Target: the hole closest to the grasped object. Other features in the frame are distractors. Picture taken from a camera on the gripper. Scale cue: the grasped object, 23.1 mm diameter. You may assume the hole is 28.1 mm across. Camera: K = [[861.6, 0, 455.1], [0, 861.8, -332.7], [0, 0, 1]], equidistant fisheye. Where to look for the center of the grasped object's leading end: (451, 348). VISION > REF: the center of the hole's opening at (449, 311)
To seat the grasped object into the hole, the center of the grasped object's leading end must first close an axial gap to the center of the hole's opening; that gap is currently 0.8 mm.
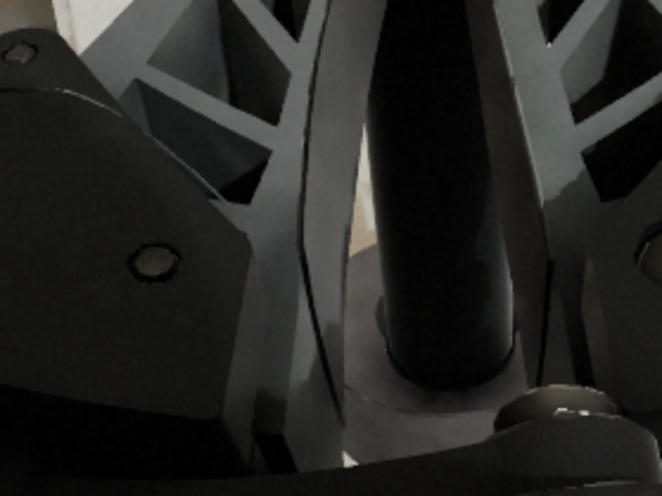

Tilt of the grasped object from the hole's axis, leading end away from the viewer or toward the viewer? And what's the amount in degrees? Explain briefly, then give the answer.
Leading end at (451, 348)
50 mm back along its center line: (437, 133)
If it were straight, that would be at (438, 139)
The difference has a component of 5.7 px away from the viewer
At about 3.49 px/mm, that's 5.7 / 3.49 = 1.6 mm
Its back end leans asin(1.6 / 50) = 2° that way, so its leading end points toward the viewer
Answer: toward, 2°
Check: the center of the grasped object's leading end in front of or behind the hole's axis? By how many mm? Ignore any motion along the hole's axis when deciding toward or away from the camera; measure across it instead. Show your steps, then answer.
Leading end at (451, 348), hole at (449, 311)
Gap along the axis ≈ 0.8 mm
Pushed straight in, it lands at (451, 350)
Its miss has a component of 39.2 px toward the viewer
Scale that way ≈ 3.59 px/mm
Offset = 39.2 / 3.59 = 10.9 mm
Answer: in front, 10.9 mm
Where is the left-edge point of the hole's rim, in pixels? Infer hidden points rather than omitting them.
(375, 313)
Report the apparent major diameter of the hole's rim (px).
148 px
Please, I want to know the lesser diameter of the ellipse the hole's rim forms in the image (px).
97 px
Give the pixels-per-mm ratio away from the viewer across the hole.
3.4
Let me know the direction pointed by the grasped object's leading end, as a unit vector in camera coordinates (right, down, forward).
[0.04, 1.00, 0.02]
